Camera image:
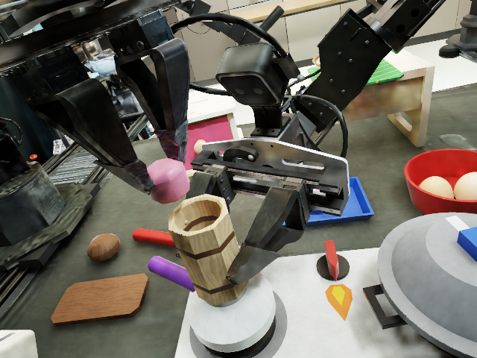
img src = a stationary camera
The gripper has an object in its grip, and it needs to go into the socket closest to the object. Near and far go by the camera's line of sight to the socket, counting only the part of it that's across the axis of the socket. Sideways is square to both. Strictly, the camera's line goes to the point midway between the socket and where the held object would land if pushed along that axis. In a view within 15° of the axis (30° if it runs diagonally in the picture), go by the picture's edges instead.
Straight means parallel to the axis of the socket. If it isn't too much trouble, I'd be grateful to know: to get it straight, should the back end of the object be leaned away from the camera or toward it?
Away
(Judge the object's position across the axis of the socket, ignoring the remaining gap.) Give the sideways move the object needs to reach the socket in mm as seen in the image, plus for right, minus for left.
+11.0 mm
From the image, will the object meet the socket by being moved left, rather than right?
No
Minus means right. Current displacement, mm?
11.0 mm
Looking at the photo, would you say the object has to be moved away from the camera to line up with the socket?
No
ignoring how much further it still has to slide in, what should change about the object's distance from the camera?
make it closer
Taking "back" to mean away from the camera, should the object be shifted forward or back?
forward
